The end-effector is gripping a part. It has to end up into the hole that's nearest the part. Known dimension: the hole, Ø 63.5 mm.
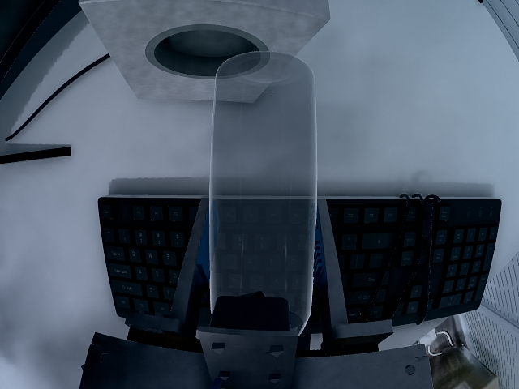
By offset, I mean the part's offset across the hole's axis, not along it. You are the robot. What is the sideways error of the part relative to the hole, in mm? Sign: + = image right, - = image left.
+36 mm

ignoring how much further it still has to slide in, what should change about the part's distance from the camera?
make it closer

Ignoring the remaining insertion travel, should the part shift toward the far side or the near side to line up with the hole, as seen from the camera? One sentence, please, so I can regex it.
It should shift toward the near side.

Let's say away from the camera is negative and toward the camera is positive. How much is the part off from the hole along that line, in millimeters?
-12 mm

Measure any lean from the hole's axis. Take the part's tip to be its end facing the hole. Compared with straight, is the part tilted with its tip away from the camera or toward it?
It's tilted with its tip away from the camera.
